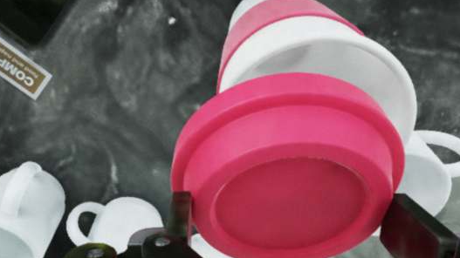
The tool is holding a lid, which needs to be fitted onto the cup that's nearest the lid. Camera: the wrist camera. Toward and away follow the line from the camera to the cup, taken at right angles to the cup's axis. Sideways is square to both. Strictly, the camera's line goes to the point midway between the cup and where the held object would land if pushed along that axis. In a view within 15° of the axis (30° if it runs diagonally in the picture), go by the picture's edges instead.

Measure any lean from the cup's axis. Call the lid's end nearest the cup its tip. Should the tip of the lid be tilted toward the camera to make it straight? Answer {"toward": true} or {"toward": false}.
{"toward": false}

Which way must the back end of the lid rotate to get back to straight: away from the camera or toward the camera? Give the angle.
Toward the camera, 9°

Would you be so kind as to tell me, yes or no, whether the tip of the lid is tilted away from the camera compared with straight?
No

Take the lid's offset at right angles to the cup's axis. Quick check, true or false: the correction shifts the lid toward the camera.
True

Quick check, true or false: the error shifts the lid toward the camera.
False

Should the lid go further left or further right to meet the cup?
right

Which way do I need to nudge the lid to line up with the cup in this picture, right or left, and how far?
Right, 17 mm
